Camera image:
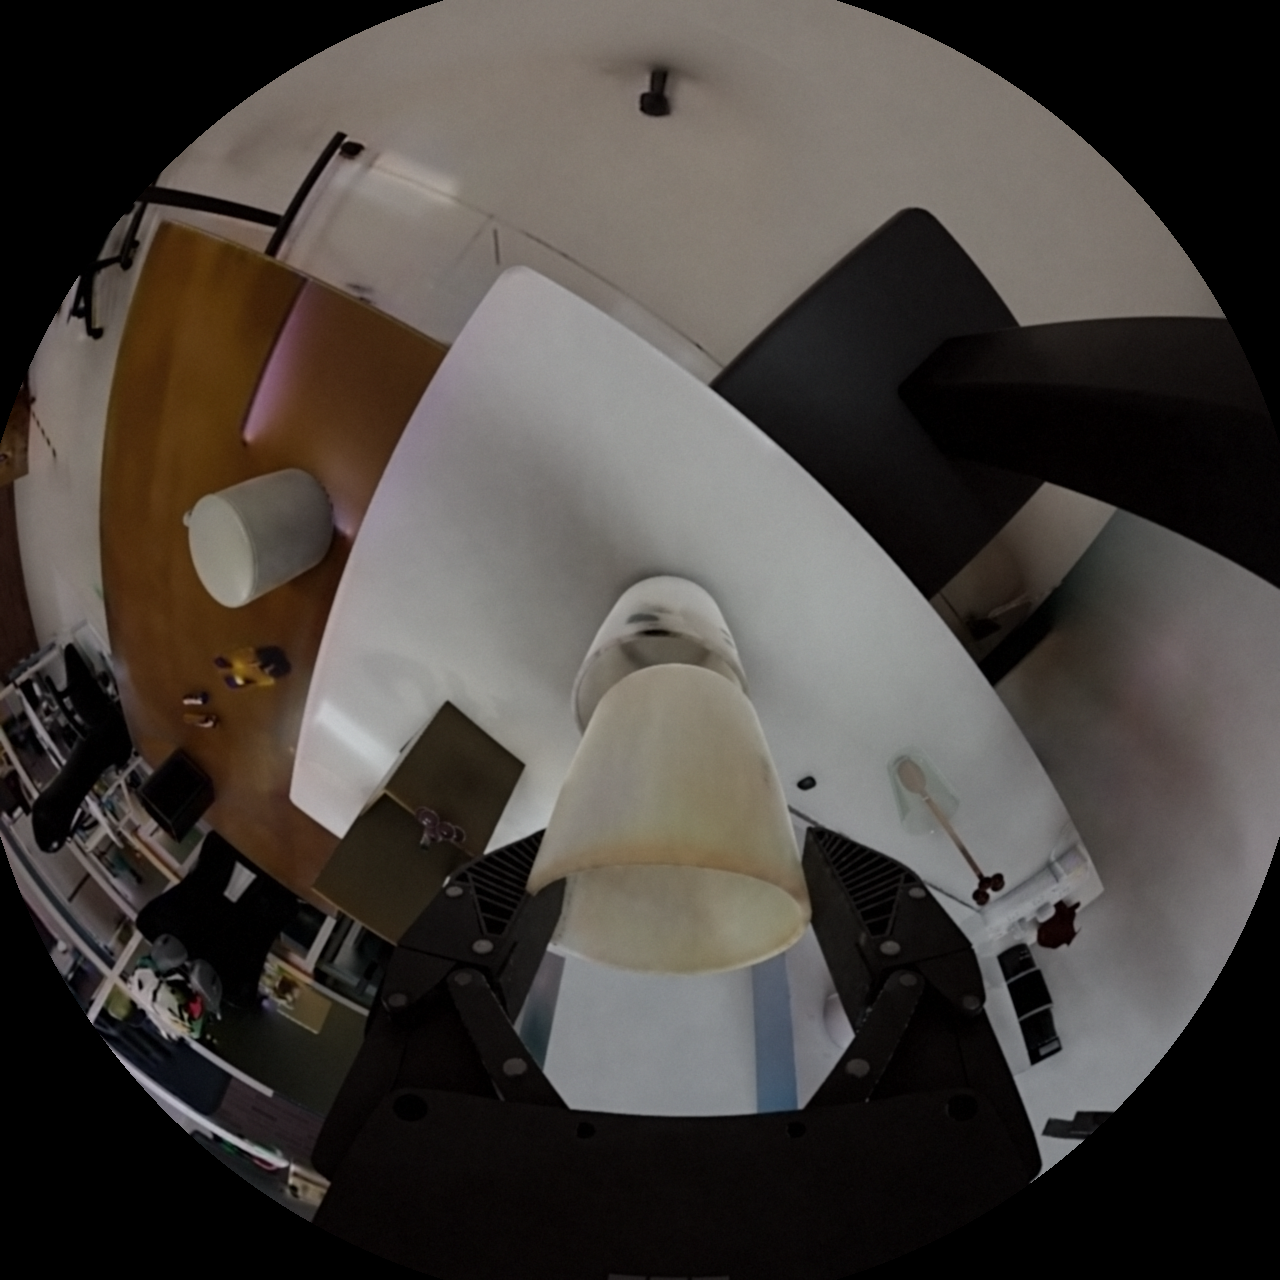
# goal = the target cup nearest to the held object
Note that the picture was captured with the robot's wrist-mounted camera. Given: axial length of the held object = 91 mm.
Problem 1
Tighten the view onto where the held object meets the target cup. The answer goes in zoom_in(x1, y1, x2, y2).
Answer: zoom_in(430, 510, 930, 1010)
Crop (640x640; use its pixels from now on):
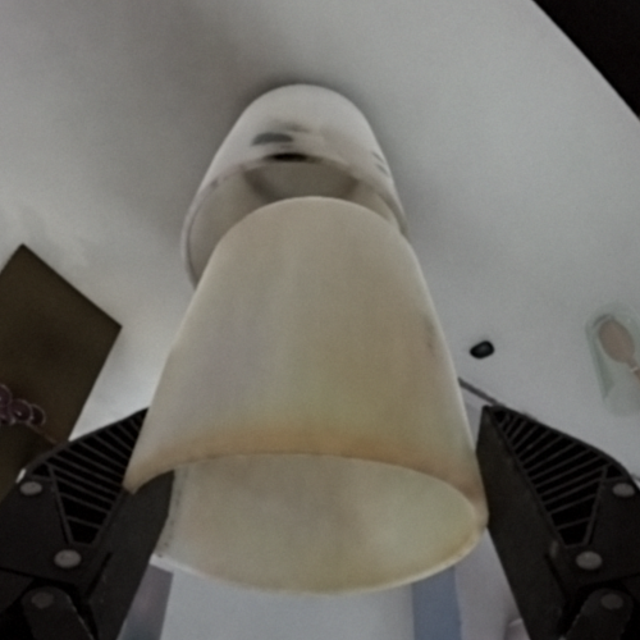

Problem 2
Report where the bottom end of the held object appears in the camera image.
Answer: x=314, y=278

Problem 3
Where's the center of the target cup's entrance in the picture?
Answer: x=295, y=260

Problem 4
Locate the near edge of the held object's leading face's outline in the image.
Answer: x=319, y=194

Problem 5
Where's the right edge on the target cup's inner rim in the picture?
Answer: x=403, y=264

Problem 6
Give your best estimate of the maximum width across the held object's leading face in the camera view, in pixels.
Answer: 199

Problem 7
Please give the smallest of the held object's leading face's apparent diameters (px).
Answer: 150

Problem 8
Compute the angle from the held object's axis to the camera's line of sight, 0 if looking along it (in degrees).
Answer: 41

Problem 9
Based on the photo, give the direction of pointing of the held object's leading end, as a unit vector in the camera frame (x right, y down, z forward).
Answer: [0.09, -0.50, 0.86]

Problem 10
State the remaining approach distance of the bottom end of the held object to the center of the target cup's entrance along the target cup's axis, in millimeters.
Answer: 15 mm

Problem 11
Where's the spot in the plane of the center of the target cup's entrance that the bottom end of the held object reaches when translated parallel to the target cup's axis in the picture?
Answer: x=315, y=251

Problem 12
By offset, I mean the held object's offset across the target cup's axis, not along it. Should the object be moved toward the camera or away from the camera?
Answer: away from the camera

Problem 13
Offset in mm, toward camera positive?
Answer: 4 mm

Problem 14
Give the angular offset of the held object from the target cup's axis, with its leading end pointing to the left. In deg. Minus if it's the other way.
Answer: 0

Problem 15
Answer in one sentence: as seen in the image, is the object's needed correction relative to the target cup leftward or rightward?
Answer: Its needed correction is leftward.

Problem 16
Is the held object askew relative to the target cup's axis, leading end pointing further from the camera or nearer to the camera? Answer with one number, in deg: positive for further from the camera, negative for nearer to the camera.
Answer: -3

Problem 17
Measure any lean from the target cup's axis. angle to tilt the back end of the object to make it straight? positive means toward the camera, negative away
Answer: +3°

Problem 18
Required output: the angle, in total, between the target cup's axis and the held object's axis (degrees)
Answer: 3
